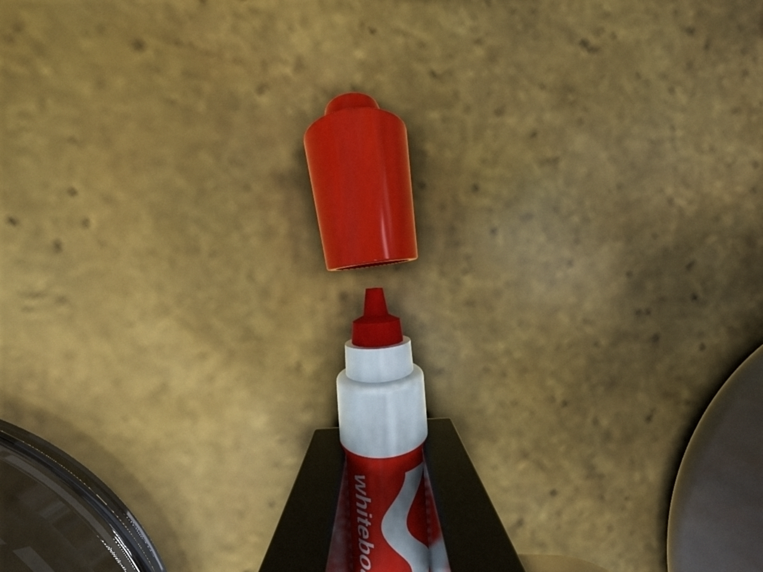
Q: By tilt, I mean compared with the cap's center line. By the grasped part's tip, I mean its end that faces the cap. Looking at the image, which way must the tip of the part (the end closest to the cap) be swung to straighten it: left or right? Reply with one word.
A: left
